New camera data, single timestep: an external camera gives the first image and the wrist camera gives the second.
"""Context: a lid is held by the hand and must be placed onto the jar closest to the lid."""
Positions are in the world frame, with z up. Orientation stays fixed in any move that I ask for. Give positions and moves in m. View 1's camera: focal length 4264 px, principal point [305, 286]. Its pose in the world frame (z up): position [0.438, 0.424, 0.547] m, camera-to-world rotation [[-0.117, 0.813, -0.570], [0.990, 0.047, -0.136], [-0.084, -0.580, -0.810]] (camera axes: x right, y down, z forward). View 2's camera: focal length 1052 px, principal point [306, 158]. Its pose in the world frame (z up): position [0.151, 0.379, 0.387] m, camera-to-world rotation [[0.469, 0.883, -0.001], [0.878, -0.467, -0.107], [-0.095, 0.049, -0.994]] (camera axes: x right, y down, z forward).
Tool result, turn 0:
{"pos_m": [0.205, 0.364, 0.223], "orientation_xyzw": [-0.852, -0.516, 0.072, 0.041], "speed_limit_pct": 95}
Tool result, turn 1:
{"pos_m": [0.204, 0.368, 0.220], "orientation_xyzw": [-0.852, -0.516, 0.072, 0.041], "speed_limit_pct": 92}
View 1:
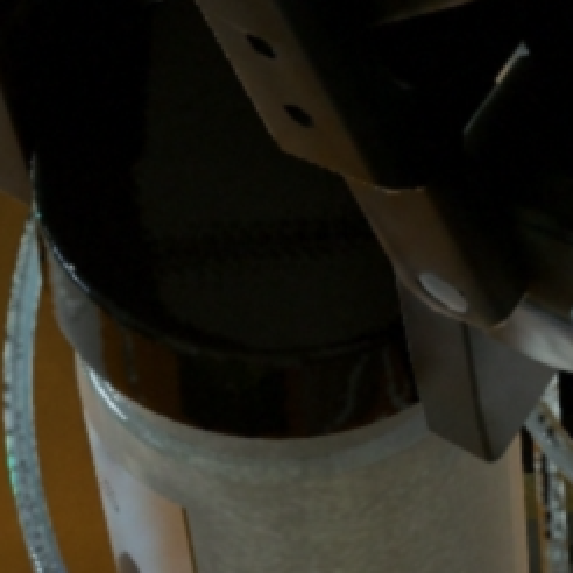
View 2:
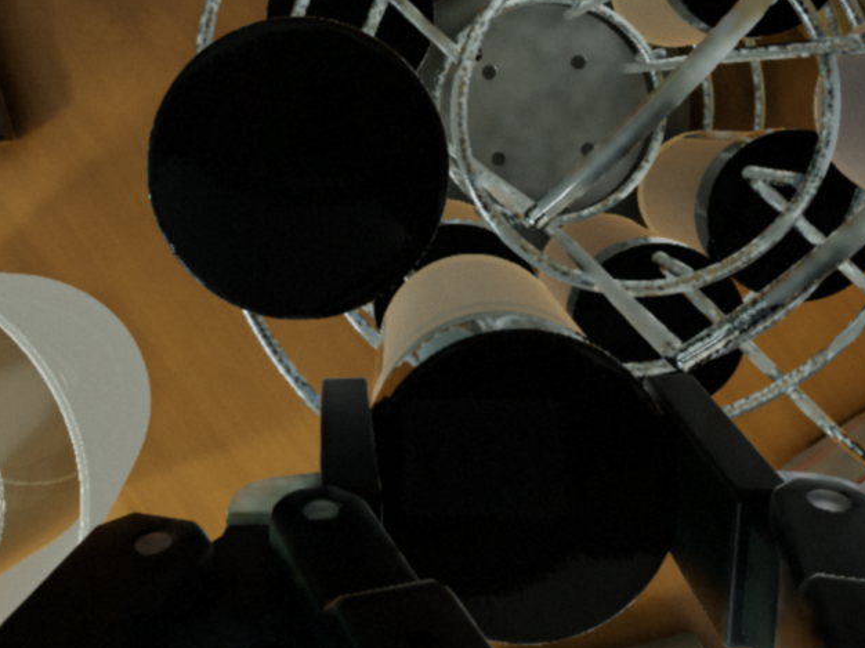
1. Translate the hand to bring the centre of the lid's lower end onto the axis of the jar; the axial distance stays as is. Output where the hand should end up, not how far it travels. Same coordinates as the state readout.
[0.203, 0.368, 0.220]

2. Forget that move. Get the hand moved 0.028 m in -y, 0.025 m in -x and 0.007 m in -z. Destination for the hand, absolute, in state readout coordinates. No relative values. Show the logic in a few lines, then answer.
Now at [0.204, 0.368, 0.220]
Move by [-0.025, -0.028, -0.007]
x: 0.204 - 0.025 = 0.179
y: 0.368 - 0.028 = 0.340
z: 0.220 - 0.007 = 0.213
Answer: [0.179, 0.340, 0.213]
